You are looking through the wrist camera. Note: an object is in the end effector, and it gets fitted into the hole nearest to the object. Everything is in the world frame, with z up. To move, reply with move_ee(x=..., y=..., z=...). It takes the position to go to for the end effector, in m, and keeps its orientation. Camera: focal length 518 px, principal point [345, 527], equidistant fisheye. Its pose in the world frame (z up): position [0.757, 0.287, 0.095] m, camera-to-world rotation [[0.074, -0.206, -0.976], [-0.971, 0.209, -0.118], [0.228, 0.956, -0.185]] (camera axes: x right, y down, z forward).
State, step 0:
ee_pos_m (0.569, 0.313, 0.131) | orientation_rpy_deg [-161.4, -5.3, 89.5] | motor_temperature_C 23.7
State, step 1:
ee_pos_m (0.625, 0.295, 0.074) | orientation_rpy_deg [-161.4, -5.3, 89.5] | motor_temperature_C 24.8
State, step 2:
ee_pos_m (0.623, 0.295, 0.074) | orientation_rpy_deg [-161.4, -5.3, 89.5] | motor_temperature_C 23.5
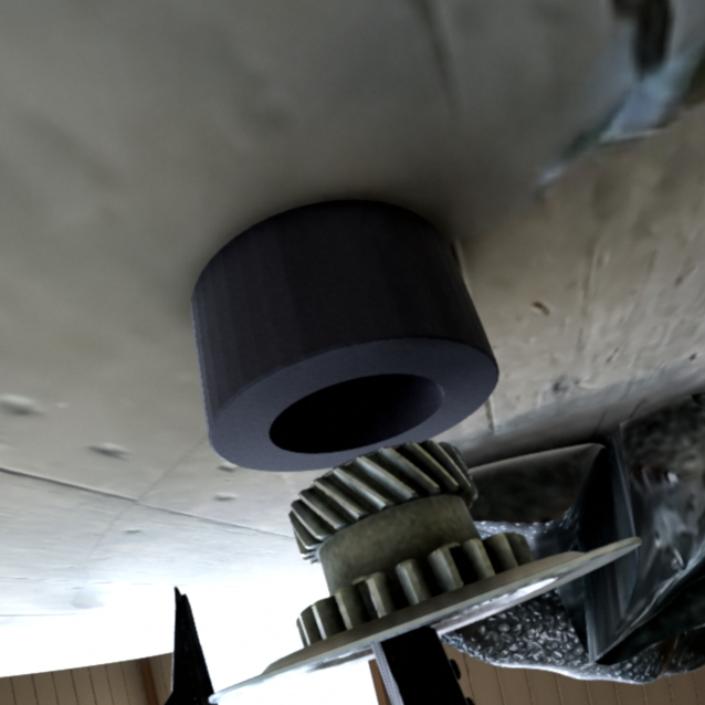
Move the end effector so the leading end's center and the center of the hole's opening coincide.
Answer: move_ee(x=0.623, y=0.295, z=0.056)

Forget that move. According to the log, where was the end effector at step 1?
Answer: (0.625, 0.295, 0.074)

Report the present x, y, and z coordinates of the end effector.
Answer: (0.623, 0.295, 0.074)
